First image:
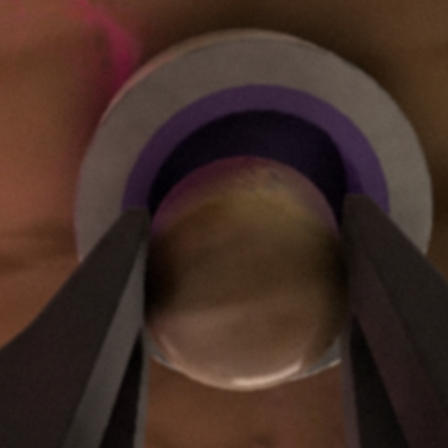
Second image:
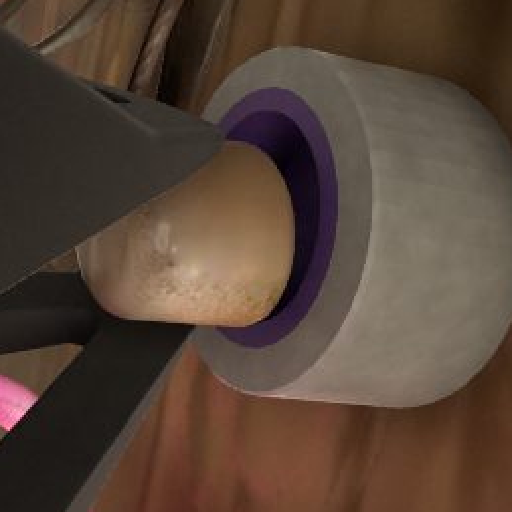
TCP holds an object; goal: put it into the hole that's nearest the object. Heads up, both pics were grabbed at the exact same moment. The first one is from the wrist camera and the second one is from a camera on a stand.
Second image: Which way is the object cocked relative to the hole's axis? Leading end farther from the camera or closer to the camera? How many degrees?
Farther, 1.1 degrees

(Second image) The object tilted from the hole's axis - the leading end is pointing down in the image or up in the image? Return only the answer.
Up

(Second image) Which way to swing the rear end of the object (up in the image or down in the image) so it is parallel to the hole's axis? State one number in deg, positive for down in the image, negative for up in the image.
-4.2

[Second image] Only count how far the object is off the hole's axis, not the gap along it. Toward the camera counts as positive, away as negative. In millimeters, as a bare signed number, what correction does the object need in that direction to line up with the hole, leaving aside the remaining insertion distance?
-2

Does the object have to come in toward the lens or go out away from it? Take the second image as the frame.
out
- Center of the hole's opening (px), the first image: (256,220)
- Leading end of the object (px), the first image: (243,246)
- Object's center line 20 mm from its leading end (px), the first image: (244,301)
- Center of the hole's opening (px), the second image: (252,214)
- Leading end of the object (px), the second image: (243,233)
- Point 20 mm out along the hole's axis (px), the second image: (130,195)
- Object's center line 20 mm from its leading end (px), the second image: (117,225)
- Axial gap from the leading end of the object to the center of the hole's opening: 2 mm
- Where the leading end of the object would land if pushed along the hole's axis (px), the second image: (258,235)
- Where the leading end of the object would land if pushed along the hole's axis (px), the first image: (241,241)
